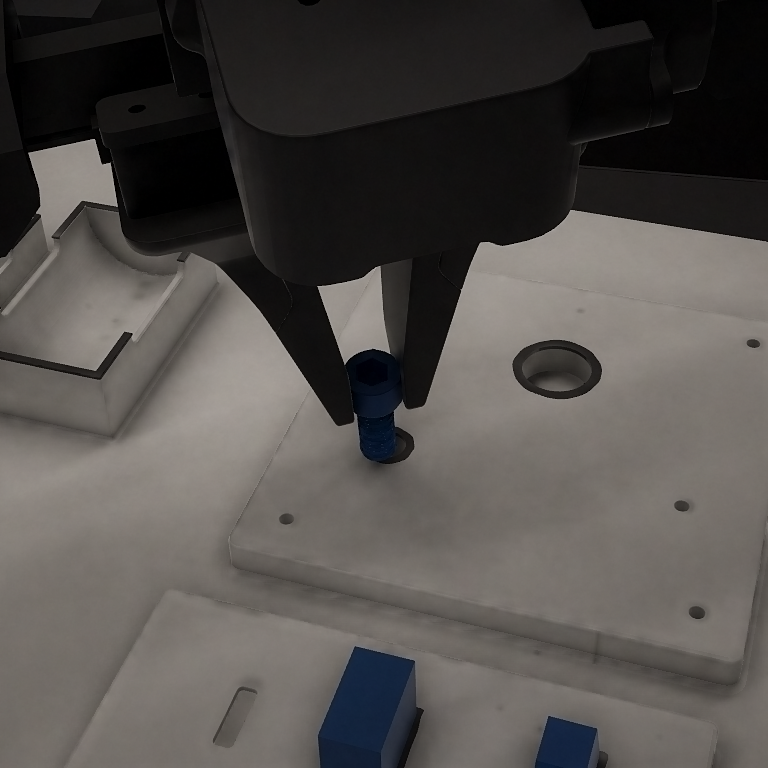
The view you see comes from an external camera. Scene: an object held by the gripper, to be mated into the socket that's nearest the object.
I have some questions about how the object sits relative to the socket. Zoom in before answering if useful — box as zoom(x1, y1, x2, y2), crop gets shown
zoom(280, 330, 470, 520)
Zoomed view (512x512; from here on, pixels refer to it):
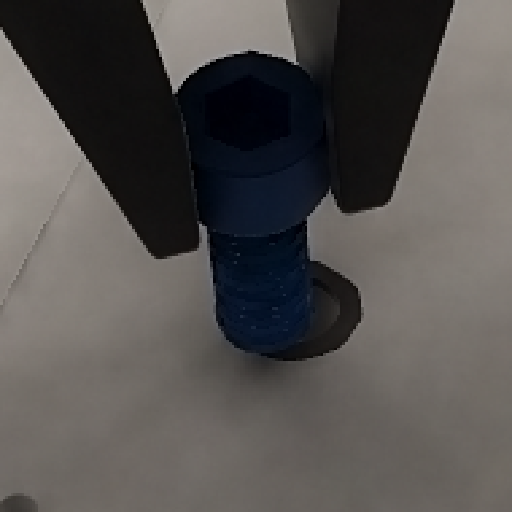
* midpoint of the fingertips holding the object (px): [271, 193]
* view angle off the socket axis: 46°
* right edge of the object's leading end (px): [314, 315]
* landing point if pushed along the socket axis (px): [267, 349]

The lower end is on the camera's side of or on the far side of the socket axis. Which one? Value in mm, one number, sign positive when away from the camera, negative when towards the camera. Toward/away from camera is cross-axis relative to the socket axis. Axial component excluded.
-5

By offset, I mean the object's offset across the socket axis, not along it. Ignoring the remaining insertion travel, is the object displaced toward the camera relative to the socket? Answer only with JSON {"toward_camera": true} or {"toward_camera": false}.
{"toward_camera": true}

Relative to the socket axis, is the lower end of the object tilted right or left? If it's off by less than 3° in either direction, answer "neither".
neither

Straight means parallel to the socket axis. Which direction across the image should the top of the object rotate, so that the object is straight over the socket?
Right
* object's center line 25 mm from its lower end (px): [250, 141]
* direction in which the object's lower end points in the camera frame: [0.05, 0.60, 0.80]
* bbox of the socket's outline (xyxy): [237, 273, 339, 343]
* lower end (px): [265, 317]
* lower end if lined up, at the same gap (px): [287, 276]
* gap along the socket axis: 4 mm

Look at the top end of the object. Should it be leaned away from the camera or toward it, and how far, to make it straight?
Away from the camera, 12 degrees

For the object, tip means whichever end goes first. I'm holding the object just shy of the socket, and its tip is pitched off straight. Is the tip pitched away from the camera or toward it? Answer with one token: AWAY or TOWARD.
AWAY
